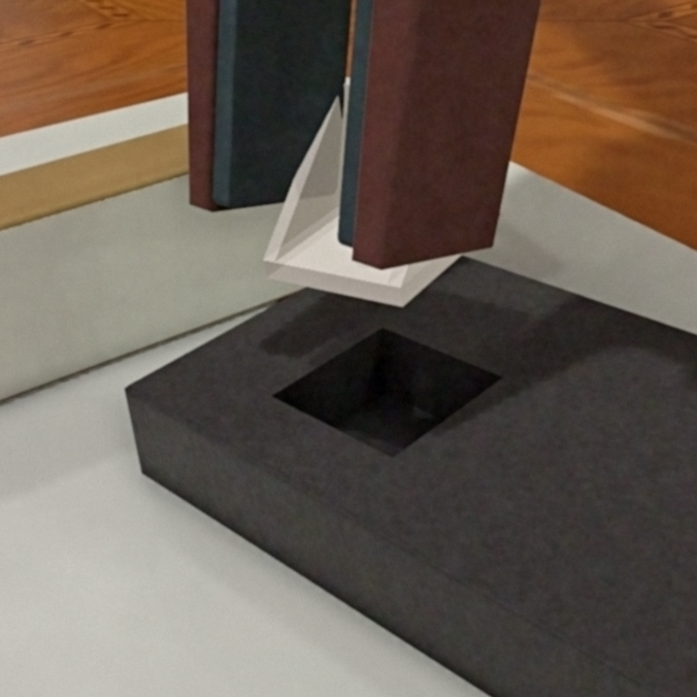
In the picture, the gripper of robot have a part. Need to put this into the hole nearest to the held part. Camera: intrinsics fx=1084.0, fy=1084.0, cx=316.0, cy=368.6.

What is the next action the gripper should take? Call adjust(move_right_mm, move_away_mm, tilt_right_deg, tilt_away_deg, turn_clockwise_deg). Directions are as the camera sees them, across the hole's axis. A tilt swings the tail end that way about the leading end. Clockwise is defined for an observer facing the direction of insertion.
adjust(0.3, -6.8, 4, -1, 9)
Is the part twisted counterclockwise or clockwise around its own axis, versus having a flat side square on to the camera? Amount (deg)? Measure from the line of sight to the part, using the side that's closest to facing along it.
clockwise, 36 degrees
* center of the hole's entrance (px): [387, 386]
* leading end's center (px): [378, 254]
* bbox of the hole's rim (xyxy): [271, 327, 503, 457]
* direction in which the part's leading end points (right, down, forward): [0.14, 0.84, 0.52]
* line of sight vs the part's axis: 64 degrees
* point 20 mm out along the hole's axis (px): [380, 254]
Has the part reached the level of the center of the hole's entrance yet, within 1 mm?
no
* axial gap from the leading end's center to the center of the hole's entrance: 0.017 m
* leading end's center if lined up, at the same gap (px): [382, 278]
